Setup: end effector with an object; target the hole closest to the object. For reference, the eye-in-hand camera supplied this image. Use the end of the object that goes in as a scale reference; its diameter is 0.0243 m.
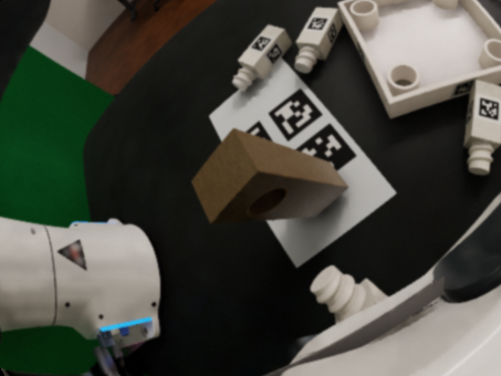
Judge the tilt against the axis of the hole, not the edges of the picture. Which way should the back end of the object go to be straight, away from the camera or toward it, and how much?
Toward the camera, 22.2 degrees.
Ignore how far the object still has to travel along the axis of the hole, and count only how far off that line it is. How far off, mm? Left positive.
-2 mm
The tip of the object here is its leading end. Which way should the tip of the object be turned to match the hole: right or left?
Right
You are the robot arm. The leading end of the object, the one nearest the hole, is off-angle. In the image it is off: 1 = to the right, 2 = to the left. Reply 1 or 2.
2
